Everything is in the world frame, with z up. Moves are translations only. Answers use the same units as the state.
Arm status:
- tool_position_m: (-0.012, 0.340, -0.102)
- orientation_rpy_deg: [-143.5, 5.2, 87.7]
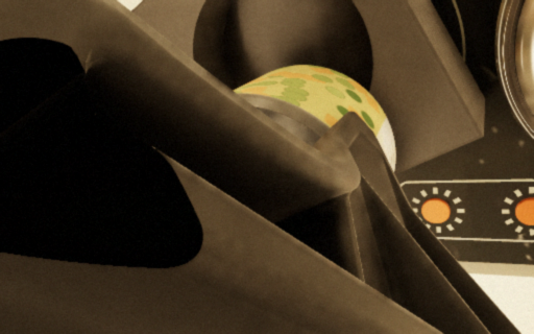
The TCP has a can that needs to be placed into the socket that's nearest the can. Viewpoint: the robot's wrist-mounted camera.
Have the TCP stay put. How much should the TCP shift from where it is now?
(0.000, 0.000, 0.000)

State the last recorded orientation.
[-143.5, 5.2, 87.7]

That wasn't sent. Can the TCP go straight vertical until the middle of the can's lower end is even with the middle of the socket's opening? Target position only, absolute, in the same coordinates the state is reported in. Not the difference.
(-0.012, 0.340, -0.106)
